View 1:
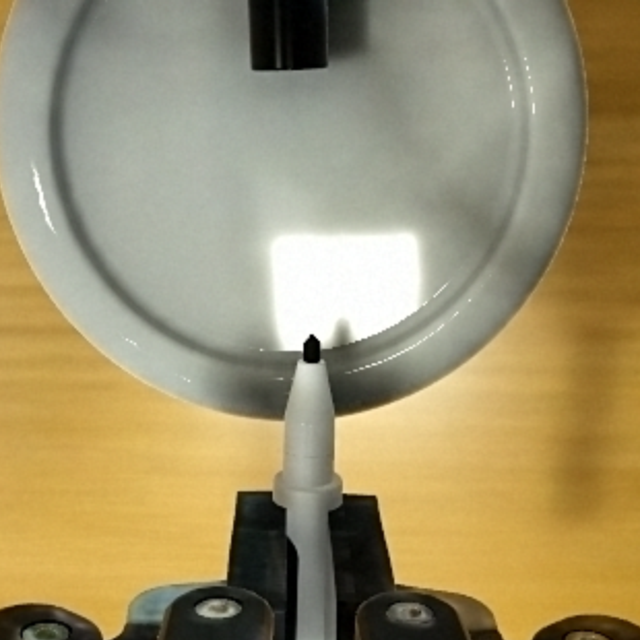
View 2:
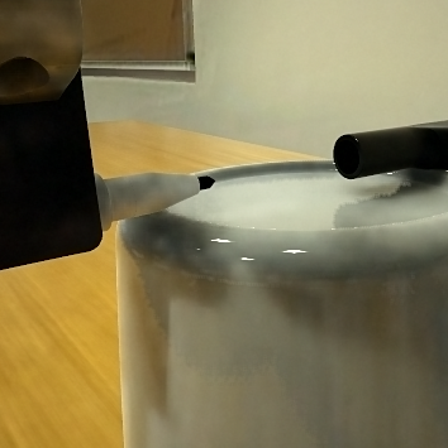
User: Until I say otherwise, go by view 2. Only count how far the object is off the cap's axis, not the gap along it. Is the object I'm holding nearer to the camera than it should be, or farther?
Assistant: It's nearer than it should be.

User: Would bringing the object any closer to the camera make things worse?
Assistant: Yes

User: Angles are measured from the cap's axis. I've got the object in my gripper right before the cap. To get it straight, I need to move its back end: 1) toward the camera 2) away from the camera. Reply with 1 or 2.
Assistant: 1

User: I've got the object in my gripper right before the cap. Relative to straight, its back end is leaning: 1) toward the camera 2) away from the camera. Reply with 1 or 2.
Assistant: 2

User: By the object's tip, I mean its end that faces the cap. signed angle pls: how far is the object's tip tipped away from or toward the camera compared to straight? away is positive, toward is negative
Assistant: -3.9°
